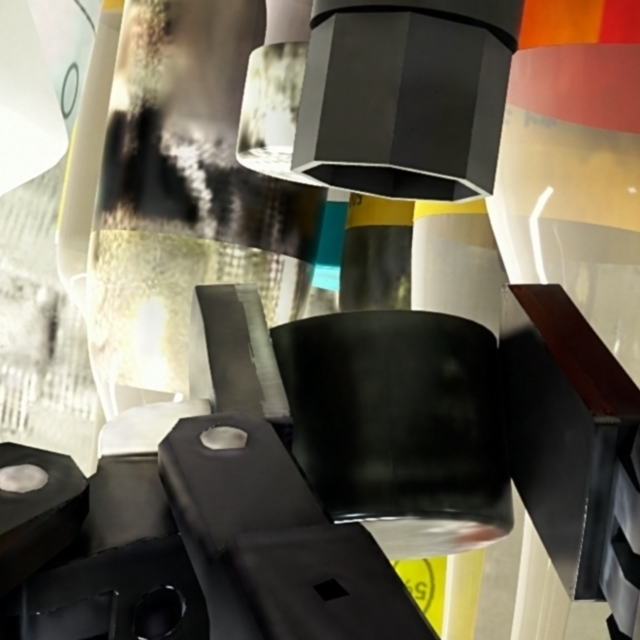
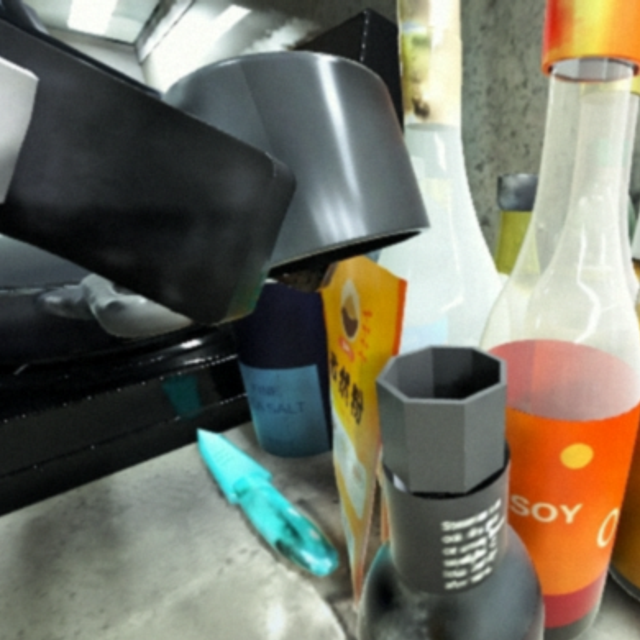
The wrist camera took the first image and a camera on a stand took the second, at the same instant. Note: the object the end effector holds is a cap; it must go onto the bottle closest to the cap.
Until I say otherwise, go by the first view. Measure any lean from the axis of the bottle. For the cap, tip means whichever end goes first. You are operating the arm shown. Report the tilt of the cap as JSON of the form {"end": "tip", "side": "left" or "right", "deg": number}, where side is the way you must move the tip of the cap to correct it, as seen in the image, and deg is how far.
{"end": "tip", "side": "right", "deg": 12.3}
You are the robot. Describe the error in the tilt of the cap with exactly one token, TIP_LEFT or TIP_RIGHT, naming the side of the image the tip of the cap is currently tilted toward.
TIP_LEFT
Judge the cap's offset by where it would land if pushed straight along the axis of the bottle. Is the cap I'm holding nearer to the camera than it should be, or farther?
It's nearer than it should be.
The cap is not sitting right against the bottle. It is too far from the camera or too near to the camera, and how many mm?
Too near to the camera, by 18.1 mm.
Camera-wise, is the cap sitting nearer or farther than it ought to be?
nearer
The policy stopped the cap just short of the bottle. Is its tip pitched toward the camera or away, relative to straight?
Its tip is pitched away from the camera.
